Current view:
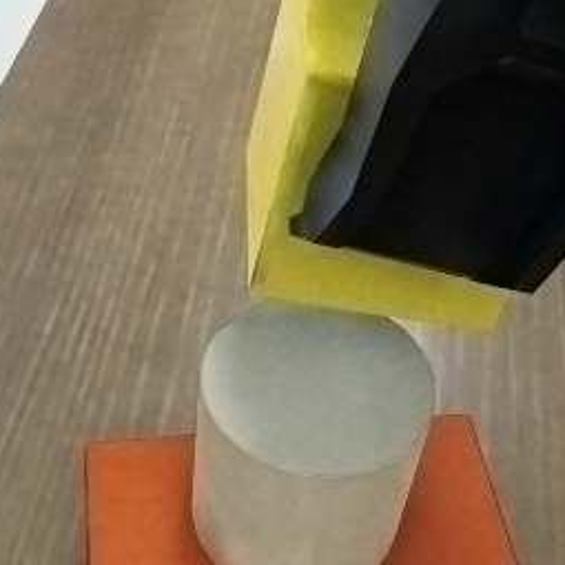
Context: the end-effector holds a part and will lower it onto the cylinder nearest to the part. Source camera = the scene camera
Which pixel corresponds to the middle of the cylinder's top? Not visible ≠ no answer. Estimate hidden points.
(320, 377)
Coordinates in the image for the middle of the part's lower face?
(363, 236)
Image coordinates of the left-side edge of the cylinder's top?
(202, 354)
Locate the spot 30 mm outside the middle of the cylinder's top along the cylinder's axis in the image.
(354, 197)
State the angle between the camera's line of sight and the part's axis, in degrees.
54
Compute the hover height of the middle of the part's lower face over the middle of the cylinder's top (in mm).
14.3
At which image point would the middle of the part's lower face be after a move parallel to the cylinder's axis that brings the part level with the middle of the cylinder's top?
(347, 315)
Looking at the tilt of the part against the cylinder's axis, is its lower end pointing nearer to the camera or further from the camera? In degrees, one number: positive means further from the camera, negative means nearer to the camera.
-6
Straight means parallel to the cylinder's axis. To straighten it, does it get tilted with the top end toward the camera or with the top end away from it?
Top toward
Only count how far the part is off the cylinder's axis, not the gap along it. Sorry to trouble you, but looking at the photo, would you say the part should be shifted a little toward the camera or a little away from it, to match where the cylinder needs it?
toward
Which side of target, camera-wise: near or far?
Far.
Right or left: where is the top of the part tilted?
right
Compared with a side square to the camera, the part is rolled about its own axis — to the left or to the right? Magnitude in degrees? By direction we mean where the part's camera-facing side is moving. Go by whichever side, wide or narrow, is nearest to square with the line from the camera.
17° right
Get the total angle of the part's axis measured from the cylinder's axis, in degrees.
8
